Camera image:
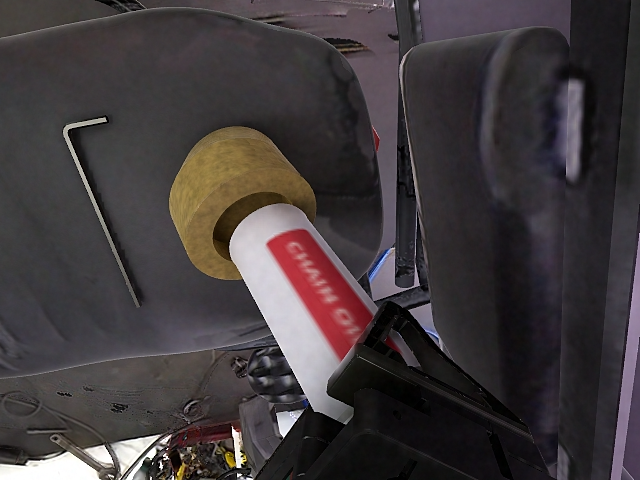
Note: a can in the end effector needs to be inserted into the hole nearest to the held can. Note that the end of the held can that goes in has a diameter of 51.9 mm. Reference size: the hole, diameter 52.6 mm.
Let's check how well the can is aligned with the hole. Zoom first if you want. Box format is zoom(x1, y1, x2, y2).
zoom(140, 150, 380, 390)
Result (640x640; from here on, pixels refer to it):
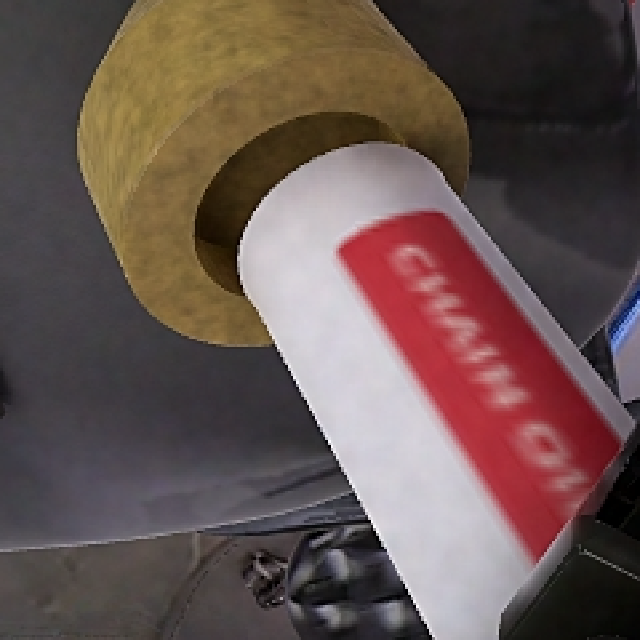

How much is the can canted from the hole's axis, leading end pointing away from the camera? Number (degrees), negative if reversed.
-1

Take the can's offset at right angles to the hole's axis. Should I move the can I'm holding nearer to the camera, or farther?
I should move it nearer.

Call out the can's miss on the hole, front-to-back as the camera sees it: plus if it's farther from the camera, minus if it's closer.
+9.2 mm

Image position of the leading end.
(345, 234)

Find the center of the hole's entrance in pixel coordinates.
(309, 211)

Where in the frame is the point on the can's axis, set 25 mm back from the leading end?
(393, 307)

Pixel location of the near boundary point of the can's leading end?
(301, 164)

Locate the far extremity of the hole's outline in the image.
(352, 275)

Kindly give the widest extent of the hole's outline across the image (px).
238

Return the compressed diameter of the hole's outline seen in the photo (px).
167

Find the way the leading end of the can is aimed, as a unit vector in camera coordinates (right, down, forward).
[-0.49, -0.62, 0.61]

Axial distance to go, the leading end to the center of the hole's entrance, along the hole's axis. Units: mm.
3.5 mm

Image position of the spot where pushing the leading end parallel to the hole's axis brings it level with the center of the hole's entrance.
(339, 225)

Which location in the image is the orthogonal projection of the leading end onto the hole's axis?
(315, 220)
